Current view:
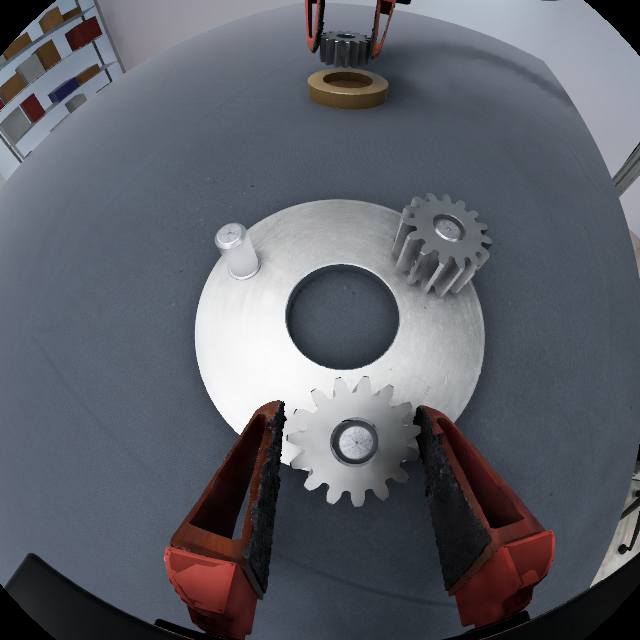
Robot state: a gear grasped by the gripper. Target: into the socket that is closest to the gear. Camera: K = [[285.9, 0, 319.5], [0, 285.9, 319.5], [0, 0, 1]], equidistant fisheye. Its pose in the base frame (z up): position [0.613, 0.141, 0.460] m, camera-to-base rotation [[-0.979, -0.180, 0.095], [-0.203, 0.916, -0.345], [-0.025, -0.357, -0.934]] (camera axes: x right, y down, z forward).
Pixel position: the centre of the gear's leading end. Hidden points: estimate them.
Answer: [343, 60]
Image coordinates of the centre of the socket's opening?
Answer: [348, 79]
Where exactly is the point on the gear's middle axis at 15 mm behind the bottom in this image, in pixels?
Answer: [345, 46]
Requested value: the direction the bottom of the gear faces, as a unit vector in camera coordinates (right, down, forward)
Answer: [-0.01, 0.30, 0.95]
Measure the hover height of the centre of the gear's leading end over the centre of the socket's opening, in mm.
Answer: 24
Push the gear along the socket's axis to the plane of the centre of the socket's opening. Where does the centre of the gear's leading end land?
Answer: [343, 82]
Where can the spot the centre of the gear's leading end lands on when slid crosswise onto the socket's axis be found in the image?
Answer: [348, 57]
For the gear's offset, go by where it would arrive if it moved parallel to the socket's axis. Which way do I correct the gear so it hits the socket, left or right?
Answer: right
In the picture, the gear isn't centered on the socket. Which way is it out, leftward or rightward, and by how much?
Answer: Leftward, 4 mm
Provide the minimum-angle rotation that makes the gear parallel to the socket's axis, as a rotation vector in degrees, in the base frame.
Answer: [3, 3, 0]
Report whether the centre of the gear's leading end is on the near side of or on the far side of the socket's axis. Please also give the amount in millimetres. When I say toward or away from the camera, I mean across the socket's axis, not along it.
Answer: Hard to tell from this view: probably between 19 mm to the near side and 6 mm to the near side. I'd look again from closer, or from another side.
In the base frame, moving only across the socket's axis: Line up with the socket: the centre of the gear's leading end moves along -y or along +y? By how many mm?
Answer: Unclear from this view: probably between 13 mm -y and 1 mm -y. I'd look again from closer, or from another side.
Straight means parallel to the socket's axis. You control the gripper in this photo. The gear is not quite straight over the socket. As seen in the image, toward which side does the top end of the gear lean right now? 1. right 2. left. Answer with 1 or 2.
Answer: 1
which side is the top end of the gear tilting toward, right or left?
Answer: right
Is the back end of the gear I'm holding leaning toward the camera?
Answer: Yes.
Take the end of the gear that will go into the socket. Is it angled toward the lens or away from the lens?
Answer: Away from the lens
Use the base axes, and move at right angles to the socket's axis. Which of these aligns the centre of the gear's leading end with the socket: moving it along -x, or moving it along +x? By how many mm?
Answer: 3 mm -x
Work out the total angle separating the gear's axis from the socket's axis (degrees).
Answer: 4
